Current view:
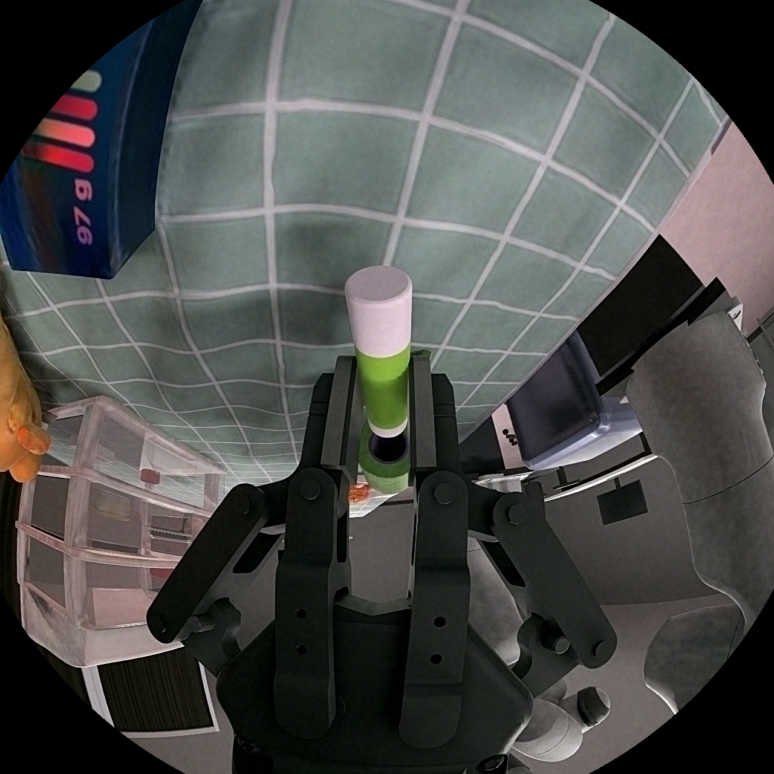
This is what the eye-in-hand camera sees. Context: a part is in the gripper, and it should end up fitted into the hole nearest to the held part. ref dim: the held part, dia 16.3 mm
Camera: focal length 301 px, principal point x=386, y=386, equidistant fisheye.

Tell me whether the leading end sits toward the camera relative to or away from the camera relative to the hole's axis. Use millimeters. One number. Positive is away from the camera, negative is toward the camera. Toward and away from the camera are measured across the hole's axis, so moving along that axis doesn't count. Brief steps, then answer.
Leading end at x=387, y=420, hole at x=388, y=444
Gap along the axis ≈ 25.7 mm
Pushed straight in, it lands at x=388, y=440
Its miss has a component of 3.8 px away from the camera
Scale that way ≈ 1.88 px/mm
Offset = 3.8 / 1.88 = 2.0 mm
Answer: 2.0
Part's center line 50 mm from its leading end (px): x=381, y=338
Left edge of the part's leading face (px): x=368, y=421
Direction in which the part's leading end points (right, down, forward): [0.04, 0.57, 0.82]
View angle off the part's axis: 28°
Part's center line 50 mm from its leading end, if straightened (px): x=384, y=349
